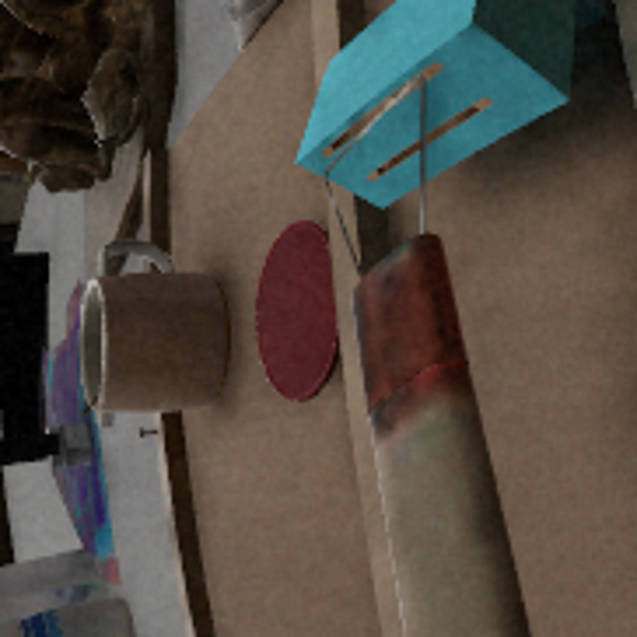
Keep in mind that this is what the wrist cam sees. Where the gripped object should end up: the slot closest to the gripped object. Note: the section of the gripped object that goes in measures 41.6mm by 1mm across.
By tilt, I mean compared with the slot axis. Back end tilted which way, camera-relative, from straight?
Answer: Toward the camera.
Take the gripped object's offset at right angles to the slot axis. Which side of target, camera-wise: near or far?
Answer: Near.
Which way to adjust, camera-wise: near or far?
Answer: Far.
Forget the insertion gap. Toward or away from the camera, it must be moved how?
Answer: Away from the camera
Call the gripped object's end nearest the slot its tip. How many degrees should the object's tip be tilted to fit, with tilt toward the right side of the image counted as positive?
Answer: 16°
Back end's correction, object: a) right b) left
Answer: b
